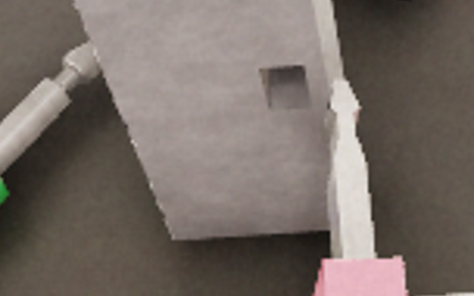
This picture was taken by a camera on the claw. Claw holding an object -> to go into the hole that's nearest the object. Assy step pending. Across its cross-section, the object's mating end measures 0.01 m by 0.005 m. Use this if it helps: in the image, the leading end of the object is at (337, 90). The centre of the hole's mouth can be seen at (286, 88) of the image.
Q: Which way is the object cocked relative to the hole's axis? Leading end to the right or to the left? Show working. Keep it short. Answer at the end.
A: Leading end at (337, 90)
30 mm back along its center line: (352, 251)
If it were straight, that would be at (341, 249)
The difference has a component of 11.4 px to the right
At about 6.48 px/mm, that's 11.4 / 6.48 = 1.8 mm
Its back end leans asin(1.8 / 30) = 3° that way, so its leading end points to the left
Answer: left
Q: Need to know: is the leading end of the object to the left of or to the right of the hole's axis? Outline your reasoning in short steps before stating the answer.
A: Leading end at (337, 90), hole at (286, 88)
Gap along the axis ≈ 0.5 mm
Pushed straight in, it lands at (337, 87)
Its miss has a component of 51.4 px to the right
Scale that way ≈ 6.05 px/mm
Offset = 51.4 / 6.05 = 8.5 mm
Answer: right
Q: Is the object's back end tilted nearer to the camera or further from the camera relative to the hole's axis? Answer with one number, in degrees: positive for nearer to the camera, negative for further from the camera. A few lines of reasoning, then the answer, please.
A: If it were straight, the object would be seen about 55° from end-on
It's seen about 56° from end-on
Its back end leans 56 - 55 = 1° further from the camera, so its leading end points nearer to the camera
Answer: -1
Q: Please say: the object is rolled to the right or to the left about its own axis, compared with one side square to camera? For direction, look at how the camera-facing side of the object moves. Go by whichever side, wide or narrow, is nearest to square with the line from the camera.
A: right
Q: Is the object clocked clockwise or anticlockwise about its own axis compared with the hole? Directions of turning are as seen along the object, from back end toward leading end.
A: clockwise
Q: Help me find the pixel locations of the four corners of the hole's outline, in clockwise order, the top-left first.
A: (258, 68), (303, 64), (312, 107), (269, 110)
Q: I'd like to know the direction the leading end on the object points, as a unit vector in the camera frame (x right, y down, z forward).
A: [-0.08, -0.86, 0.50]
